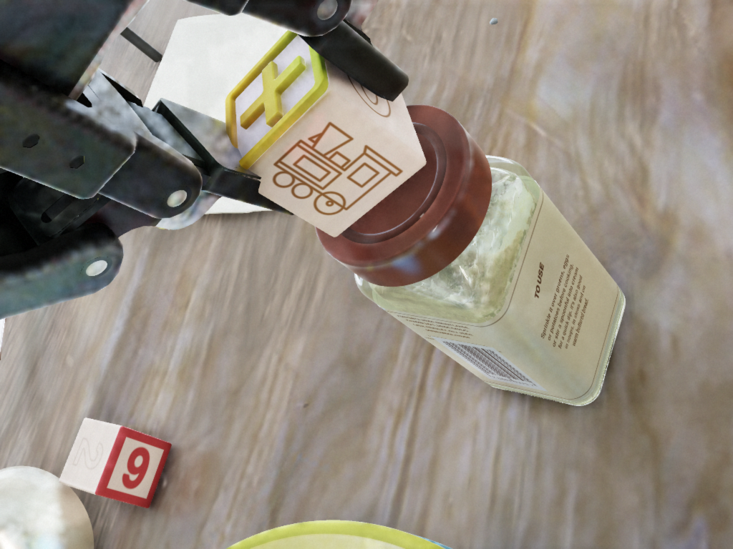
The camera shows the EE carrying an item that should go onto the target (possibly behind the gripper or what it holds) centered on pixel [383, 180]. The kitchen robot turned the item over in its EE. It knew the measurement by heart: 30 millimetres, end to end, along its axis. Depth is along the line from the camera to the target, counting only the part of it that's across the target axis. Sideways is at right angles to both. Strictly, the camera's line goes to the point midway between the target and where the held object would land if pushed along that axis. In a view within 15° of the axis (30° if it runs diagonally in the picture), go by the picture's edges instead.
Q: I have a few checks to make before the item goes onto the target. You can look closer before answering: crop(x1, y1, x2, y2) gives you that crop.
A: crop(250, 40, 570, 360)
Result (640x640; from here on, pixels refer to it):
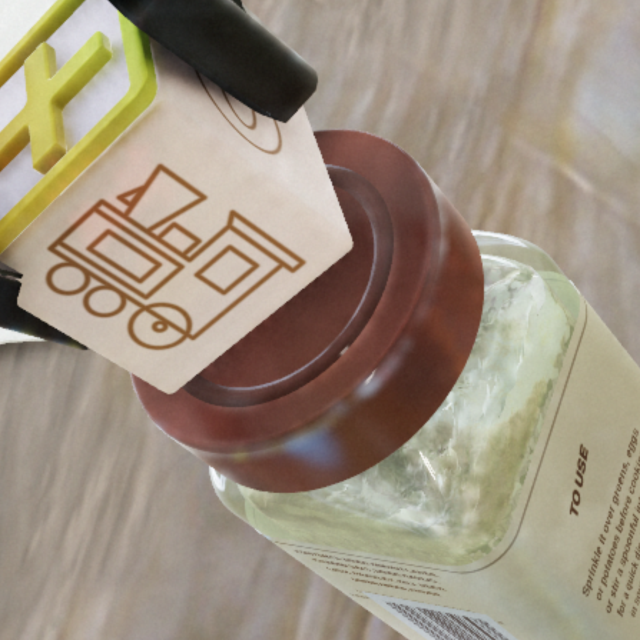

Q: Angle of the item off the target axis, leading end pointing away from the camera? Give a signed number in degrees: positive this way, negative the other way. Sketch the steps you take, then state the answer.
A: If it were straight, the item would be seen about 50° from end-on
It's seen about 57° from end-on
Its back end leans 57 - 50 = 7° away from the camera, so its leading end points toward the camera
Final answer: -7

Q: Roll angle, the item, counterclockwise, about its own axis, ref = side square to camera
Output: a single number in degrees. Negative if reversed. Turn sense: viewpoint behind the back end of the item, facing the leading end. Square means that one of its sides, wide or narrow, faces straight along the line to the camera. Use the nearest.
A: -23

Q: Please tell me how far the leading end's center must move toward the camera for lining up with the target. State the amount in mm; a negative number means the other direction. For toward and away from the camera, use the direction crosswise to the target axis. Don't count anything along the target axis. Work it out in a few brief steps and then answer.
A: Leading end at (237, 244), target at (267, 280)
Gap along the axis ≈ 9.5 mm
Pushed straight on, it lands at (282, 286)
Its miss has a component of 14.7 px toward the camera
Scale that way ≈ 5.63 px/mm
Offset = 14.7 / 5.63 = 2.6 mm
Final answer: -2.6

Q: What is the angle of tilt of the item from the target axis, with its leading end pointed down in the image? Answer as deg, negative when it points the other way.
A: -6

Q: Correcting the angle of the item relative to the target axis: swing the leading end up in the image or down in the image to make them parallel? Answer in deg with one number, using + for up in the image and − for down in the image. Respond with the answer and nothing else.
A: -6

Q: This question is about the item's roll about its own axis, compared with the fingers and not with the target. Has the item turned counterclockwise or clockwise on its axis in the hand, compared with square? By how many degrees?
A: clockwise, 13°

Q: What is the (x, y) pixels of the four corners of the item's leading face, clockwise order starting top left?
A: (137, 242), (301, 91), (358, 247), (171, 405)

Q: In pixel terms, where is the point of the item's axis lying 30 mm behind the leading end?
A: (39, 100)

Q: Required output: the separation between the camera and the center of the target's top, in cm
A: 18.6 cm

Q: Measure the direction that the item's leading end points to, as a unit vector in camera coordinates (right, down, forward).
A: [0.68, 0.41, 0.61]

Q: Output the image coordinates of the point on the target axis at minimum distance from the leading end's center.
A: (223, 239)
